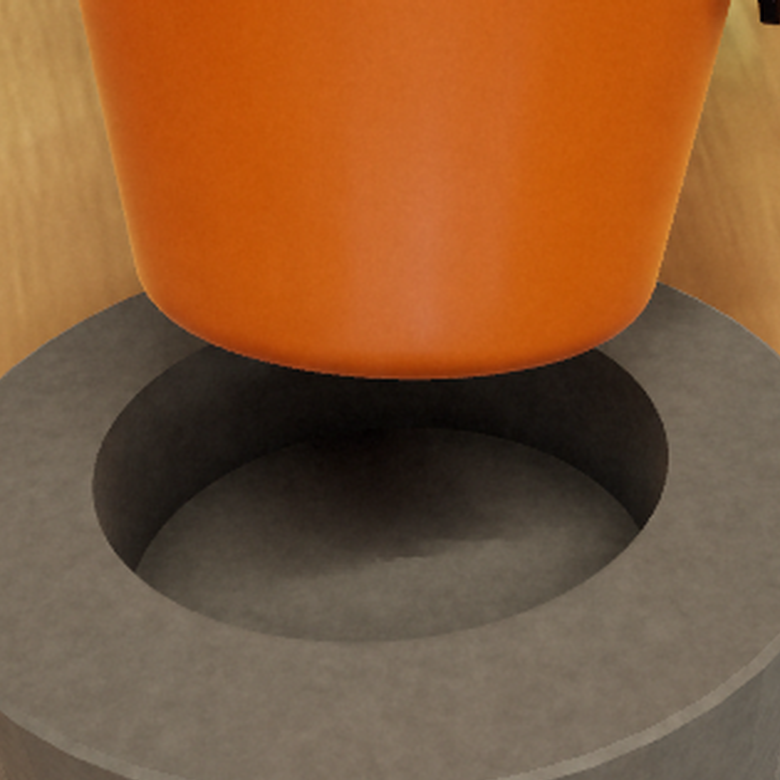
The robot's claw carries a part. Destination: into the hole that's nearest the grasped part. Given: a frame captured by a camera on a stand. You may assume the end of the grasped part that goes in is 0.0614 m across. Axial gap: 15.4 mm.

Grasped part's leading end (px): (397, 293)
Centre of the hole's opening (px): (381, 443)
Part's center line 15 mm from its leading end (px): (400, 160)
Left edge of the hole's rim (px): (94, 463)
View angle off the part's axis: 71 degrees
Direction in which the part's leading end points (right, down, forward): [-0.04, 0.88, 0.47]
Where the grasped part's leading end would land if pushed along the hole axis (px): (404, 407)
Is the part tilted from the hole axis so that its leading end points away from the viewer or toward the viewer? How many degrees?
Toward, 9 degrees
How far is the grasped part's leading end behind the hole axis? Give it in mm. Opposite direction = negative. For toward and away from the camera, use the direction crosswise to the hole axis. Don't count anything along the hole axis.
7.1
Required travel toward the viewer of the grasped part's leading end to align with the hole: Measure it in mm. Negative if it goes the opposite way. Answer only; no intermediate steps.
7.1
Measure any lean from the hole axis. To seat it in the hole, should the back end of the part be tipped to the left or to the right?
left
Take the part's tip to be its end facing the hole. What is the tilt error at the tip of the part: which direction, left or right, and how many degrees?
Left, 5°
